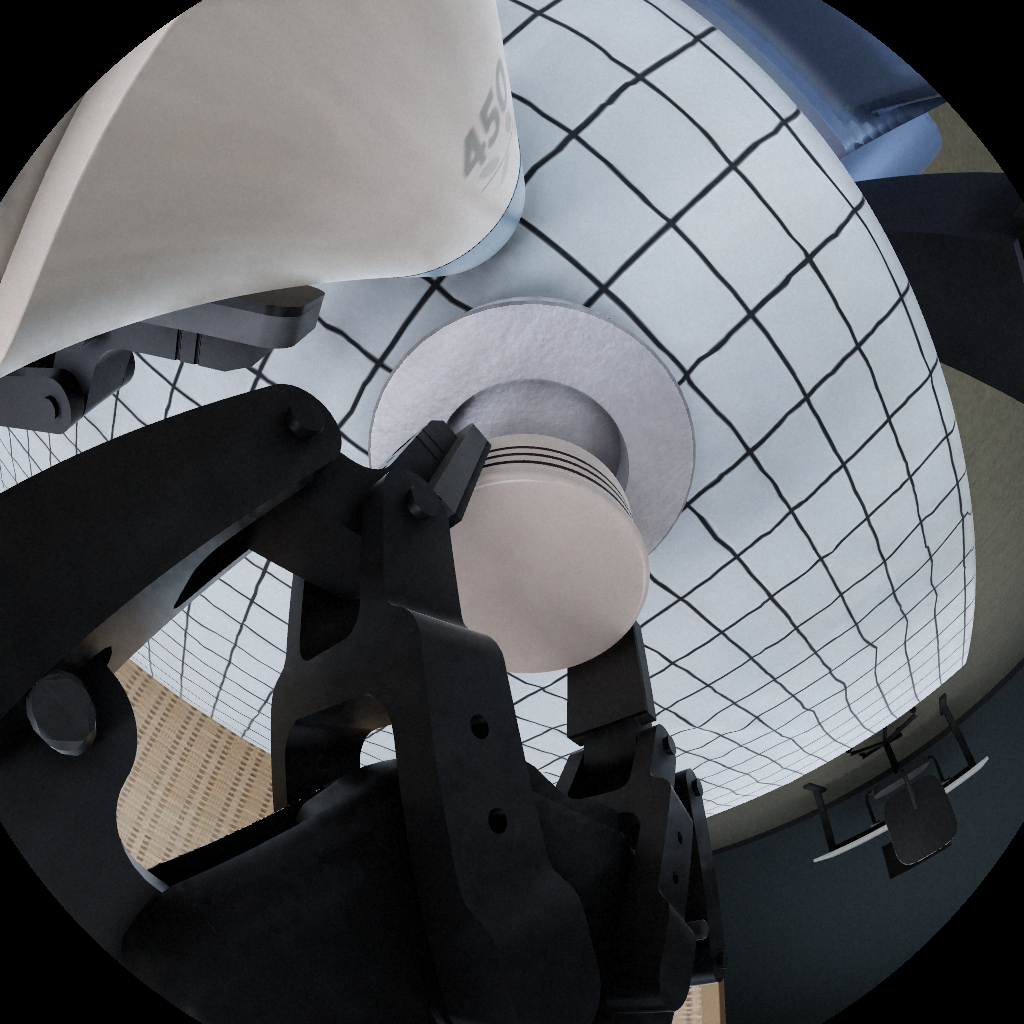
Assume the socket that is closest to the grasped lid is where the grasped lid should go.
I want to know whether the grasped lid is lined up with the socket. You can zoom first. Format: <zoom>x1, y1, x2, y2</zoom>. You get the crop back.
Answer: <zoom>410, 360, 770, 720</zoom>
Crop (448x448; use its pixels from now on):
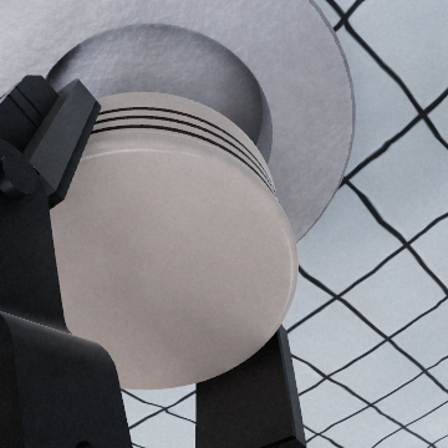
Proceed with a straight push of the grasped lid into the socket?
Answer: Not yet. Tilt the grasped lid's tail end 4° away from the camera, pivoting on its leading end. Move the grasped lid 7 mm towards the camera. Then slide it straight in.
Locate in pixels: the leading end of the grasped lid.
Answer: [144, 219]
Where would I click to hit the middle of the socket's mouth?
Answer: [150, 144]
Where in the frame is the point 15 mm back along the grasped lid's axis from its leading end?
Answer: [141, 256]
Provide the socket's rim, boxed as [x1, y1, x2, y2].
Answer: [29, 23, 272, 241]
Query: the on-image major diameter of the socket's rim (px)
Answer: 244
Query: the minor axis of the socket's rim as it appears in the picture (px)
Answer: 217
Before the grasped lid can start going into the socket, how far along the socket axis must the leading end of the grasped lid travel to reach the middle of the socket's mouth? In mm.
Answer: 25 mm
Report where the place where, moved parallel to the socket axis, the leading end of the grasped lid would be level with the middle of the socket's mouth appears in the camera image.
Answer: [147, 166]
